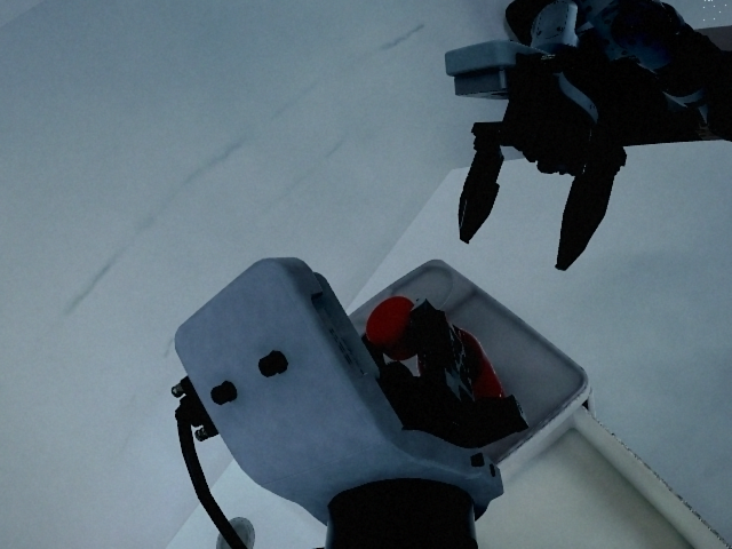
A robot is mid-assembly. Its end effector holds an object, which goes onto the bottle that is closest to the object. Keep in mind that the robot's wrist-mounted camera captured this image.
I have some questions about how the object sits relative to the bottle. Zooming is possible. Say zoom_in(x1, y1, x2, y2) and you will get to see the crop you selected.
zoom_in(350, 280, 470, 400)
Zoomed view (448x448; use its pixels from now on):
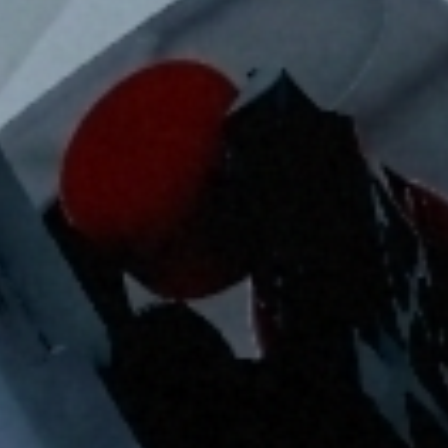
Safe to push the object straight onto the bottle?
No. Tilt the object's top 7° right and 2° away from the camera, pivoting on its lower end. Move the object 13.1 mm right and 3.8 mm away from the camera. Then push it straight on.
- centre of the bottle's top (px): [287, 165]
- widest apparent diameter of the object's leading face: 204 px
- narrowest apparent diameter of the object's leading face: 138 px
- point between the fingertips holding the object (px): [182, 129]
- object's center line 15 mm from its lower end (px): [158, 159]
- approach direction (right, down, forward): [0.51, 0.71, 0.50]
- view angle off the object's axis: 47°
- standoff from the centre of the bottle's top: 4.1 mm
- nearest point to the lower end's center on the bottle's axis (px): [276, 148]
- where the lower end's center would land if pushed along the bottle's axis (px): [225, 228]
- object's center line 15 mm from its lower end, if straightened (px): [167, 148]
